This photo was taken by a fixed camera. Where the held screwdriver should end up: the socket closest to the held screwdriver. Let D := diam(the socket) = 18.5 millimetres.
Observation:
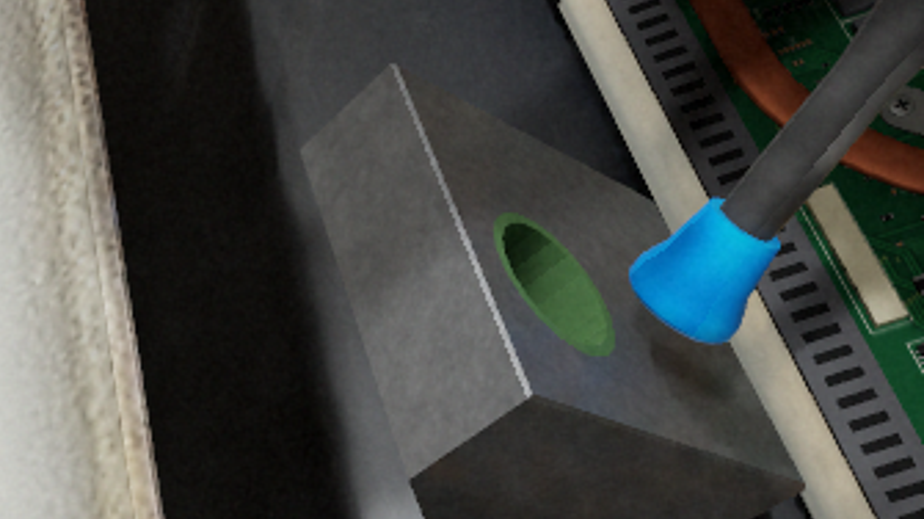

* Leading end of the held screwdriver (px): (674, 309)
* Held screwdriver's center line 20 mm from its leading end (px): (782, 178)
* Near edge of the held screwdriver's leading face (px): (658, 322)
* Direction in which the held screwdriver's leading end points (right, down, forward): [-0.44, 0.75, 0.50]
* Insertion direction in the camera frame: [-0.62, 0.56, 0.55]
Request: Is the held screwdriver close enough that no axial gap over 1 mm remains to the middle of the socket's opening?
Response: No
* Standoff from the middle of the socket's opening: 8.3 mm
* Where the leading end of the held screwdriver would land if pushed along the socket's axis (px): (620, 345)
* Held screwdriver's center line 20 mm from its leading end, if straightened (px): (818, 211)
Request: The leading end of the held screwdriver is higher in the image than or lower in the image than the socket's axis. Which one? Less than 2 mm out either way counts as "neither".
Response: Lower
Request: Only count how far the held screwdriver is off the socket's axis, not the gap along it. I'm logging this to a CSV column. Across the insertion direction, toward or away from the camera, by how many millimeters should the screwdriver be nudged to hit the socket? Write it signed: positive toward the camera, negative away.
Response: 4.4
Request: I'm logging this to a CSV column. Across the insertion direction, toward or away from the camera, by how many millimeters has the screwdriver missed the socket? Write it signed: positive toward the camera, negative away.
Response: -4.4
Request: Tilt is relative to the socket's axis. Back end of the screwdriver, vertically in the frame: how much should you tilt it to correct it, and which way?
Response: 15°, down
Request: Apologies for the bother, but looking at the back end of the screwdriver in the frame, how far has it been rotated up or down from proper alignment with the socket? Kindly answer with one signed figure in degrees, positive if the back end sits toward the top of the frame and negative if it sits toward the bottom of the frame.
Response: +15°
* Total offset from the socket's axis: 11.8 mm
